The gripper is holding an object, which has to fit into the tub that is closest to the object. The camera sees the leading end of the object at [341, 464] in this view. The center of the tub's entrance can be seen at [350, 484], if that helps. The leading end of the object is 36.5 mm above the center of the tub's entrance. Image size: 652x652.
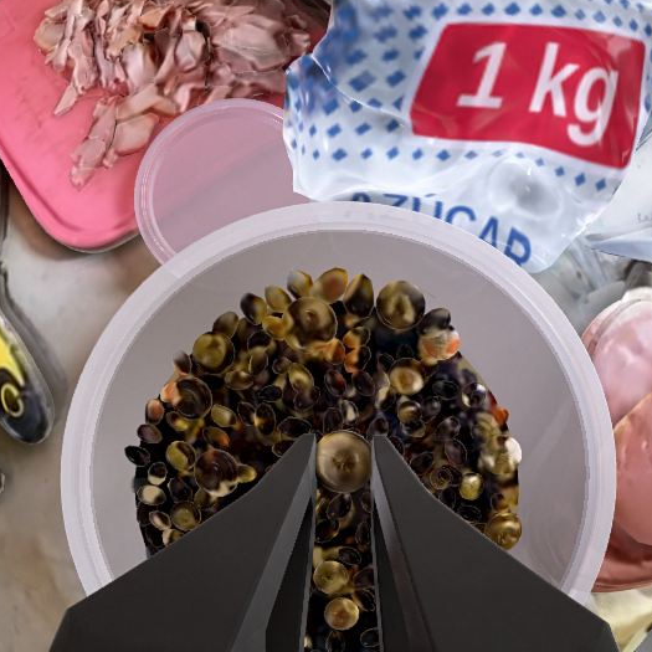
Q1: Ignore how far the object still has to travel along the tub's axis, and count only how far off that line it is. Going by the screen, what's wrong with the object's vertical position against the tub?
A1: It's high

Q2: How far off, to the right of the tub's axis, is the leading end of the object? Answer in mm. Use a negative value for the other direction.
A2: -5

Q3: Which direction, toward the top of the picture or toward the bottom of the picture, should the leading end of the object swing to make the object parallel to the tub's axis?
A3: Up

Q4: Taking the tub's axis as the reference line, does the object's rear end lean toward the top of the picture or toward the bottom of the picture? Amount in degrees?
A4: Up, 14 degrees
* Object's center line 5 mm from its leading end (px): [344, 459]
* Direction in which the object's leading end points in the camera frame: [-0.22, 0.54, 0.81]
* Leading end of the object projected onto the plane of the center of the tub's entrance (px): [333, 463]
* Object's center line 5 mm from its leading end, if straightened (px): [342, 464]
